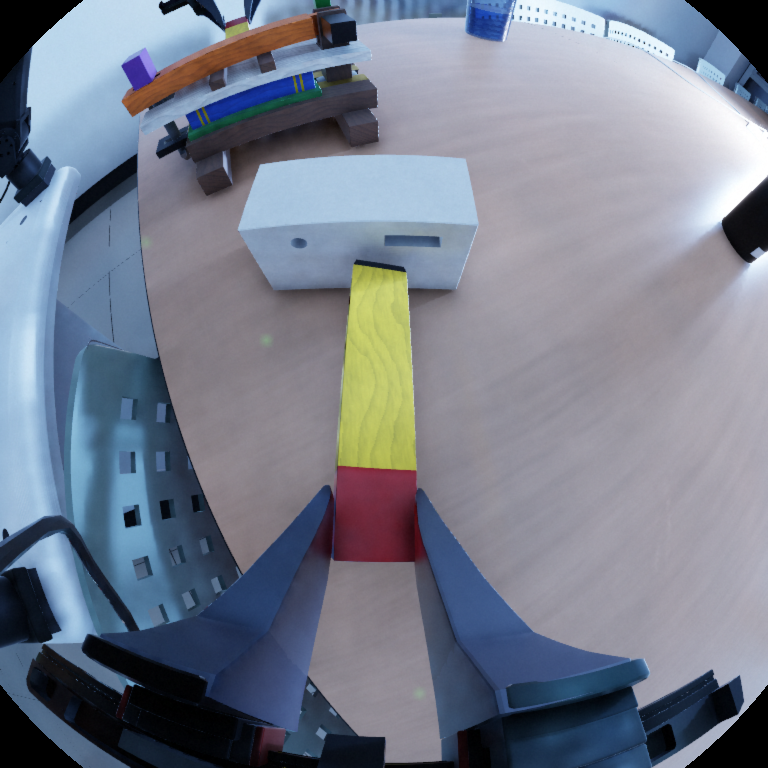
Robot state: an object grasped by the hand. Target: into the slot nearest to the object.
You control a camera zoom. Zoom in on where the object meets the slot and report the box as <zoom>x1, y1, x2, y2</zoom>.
<zoom>200, 190, 520, 510</zoom>
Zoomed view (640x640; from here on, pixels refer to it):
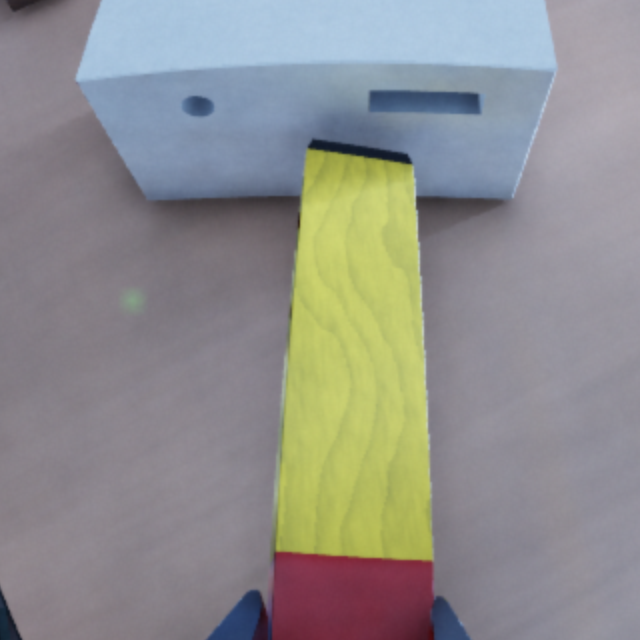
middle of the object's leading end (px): x=360, y=147
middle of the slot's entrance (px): x=426, y=102
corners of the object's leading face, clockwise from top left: x=311, y=137, x=409, y=152, x=407, y=157, x=310, y=142
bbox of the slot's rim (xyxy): [368, 90, 485, 115]
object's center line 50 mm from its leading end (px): x=354, y=316
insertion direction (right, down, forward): [0.02, -0.97, 0.25]
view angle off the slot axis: 51.4°
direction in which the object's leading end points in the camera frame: [0.02, -0.89, 0.45]
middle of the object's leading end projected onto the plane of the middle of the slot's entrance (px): x=360, y=122
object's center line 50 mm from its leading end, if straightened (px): x=355, y=339
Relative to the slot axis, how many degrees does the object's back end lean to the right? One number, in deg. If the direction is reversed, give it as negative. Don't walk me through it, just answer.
0.5
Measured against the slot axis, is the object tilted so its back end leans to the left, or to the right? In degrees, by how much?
right, 0.5°
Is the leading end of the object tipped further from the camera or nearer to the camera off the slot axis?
further
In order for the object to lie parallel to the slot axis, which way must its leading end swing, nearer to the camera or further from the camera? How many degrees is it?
nearer, 12.6°
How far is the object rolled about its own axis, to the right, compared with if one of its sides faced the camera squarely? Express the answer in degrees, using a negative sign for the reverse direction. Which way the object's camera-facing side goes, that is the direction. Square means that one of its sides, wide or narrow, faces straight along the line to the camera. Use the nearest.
9.9
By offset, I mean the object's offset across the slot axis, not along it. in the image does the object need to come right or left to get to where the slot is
right
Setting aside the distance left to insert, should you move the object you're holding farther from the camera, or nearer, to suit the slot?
Nearer
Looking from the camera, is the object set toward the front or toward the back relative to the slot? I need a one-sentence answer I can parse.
It is set toward the back.
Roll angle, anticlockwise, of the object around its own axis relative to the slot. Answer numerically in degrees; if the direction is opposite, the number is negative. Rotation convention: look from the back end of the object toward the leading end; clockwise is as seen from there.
-12.5
